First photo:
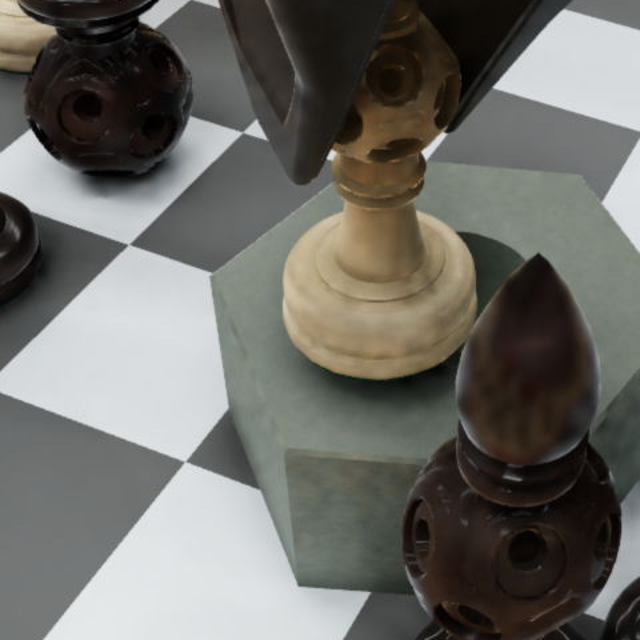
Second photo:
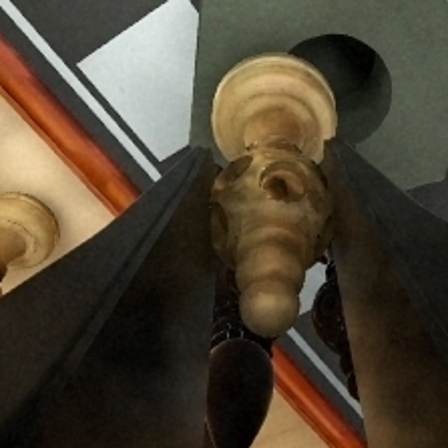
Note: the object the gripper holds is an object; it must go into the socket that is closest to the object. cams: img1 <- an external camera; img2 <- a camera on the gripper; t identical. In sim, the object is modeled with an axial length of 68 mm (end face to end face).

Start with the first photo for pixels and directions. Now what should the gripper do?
Move the object 1.05 cm right and 0.80 cm away from the camera. Then guide it straight in.
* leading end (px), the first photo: (382, 312)
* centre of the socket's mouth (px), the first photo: (451, 294)
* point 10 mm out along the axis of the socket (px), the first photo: (452, 247)
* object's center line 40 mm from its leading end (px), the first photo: (377, 96)
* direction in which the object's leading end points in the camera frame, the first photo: [-0.10, 0.77, 0.62]
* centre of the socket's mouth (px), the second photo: (331, 94)
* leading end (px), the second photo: (275, 109)
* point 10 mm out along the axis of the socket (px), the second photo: (333, 112)
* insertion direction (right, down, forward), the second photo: [0.02, -0.43, 0.90]
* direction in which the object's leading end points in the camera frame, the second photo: [0.01, -0.43, 0.90]
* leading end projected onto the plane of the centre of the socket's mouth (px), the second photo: (276, 101)
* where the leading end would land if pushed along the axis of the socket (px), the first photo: (382, 333)
